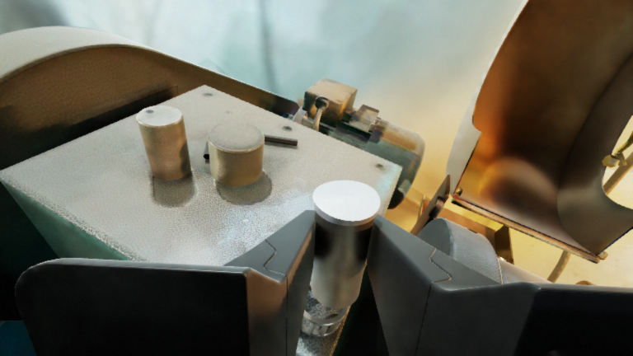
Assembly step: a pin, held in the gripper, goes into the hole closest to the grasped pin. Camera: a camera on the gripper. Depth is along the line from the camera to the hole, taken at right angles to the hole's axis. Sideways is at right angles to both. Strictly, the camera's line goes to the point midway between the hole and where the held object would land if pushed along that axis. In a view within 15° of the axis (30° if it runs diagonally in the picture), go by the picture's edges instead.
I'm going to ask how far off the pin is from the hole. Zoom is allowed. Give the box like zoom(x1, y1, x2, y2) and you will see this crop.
zoom(220, 126, 450, 356)
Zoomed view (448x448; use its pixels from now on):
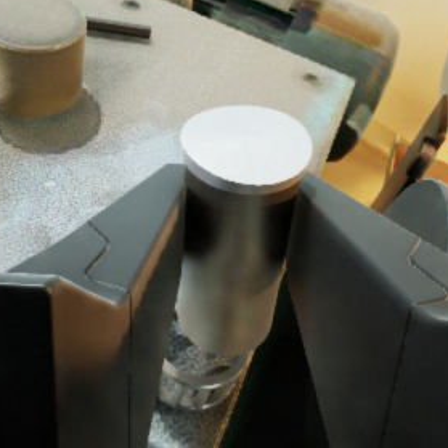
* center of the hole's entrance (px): [199, 327]
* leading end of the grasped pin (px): [224, 313]
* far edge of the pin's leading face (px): [239, 279]
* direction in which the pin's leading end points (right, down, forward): [-0.04, 0.84, 0.54]
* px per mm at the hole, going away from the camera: 4.3
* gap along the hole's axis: 7.5 mm
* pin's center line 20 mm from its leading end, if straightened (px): [248, 262]
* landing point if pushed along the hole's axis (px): [216, 330]

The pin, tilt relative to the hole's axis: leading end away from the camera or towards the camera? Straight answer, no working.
towards

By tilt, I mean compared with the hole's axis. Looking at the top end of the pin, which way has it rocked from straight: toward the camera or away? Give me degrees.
Away from the camera, 5°

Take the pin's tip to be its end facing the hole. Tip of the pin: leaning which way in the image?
Right

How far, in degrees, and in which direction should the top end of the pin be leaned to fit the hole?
11° to the right
